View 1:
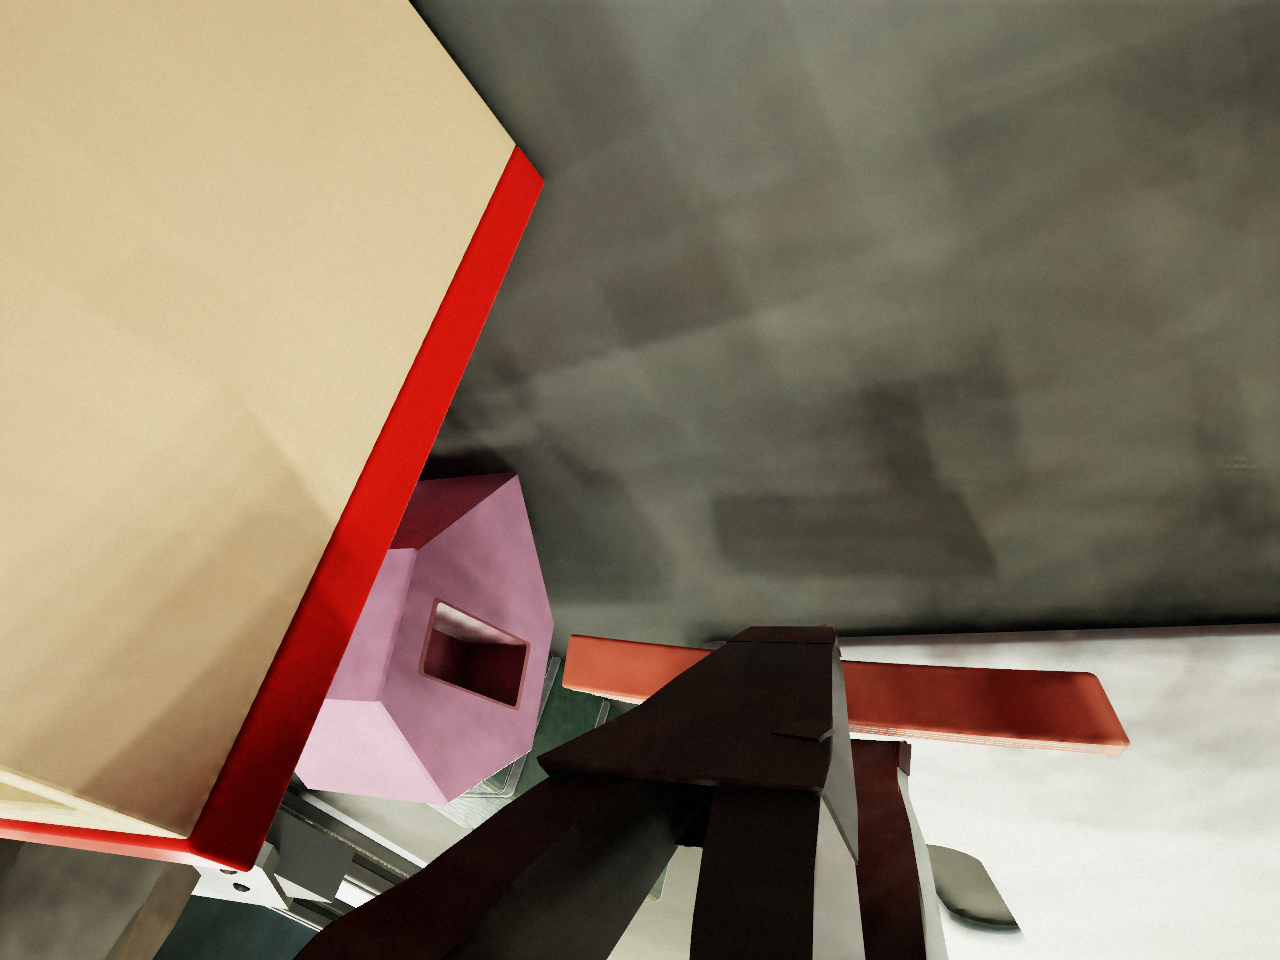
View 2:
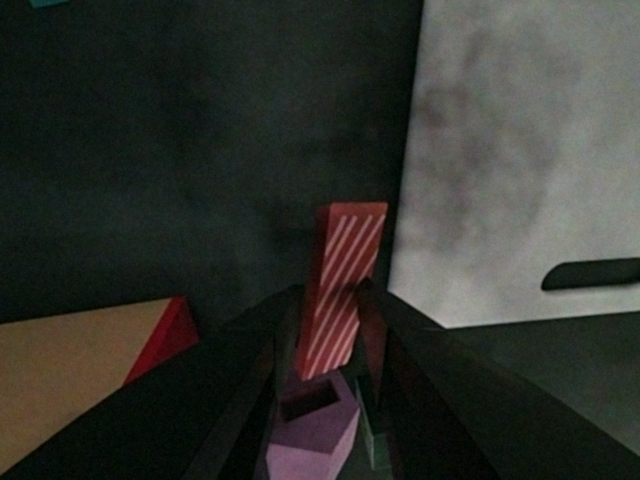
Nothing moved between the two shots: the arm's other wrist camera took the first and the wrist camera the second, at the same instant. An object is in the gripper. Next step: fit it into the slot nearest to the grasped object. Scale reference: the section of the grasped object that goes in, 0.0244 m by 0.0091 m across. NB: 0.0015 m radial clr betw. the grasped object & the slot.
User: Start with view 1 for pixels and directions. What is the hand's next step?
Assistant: Tilt the object's tail end 3° up in the image and 2° toward the camera, pivoting on its leading end. Turn it 6° clockwise, as seen from its tail end. Move the object 2 mm up in the image and 4 mm toward the camera. Then guide it straight in.

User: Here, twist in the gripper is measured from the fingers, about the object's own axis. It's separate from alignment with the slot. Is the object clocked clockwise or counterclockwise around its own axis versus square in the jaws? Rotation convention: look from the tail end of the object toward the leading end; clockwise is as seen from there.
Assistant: Counterclockwise
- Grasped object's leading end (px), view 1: [597, 669]
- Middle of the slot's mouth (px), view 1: [479, 657]
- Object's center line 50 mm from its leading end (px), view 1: [897, 698]
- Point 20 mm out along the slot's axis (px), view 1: [573, 659]
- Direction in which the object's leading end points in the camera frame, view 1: [-0.90, 0.01, 0.44]
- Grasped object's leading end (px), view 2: [321, 364]
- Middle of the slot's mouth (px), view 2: [309, 398]
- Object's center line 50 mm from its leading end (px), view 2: [340, 273]
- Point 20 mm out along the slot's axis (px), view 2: [311, 370]
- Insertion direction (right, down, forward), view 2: [-0.07, 0.92, 0.38]
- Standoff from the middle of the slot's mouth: 22 mm
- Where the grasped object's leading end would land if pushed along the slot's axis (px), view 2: [318, 396]
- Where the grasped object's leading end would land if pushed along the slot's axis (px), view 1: [493, 666]

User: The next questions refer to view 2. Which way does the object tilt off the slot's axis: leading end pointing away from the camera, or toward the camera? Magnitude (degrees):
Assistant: Away, 1°

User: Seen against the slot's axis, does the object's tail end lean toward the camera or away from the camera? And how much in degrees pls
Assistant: Toward, 1°

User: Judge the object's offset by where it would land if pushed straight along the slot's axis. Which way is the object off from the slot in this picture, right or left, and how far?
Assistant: Right, 4 mm

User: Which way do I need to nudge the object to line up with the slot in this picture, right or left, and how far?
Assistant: Left, 4 mm
